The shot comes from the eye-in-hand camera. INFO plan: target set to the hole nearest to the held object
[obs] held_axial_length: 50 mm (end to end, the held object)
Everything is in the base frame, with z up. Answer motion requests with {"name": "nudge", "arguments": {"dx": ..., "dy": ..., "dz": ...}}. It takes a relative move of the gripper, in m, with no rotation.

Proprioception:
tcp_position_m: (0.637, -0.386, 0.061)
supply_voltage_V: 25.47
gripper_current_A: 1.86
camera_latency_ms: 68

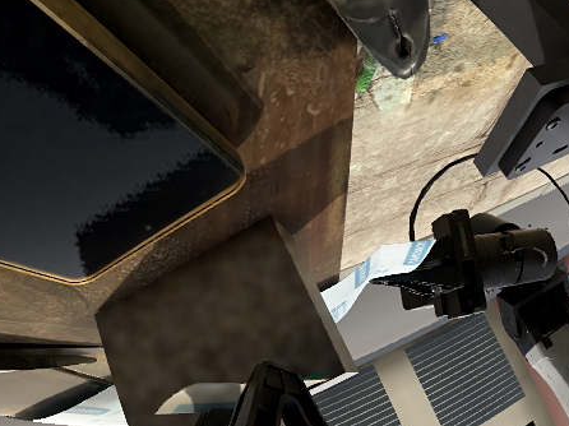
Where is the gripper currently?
(0.637, -0.386, 0.061)
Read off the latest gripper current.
1.86 A
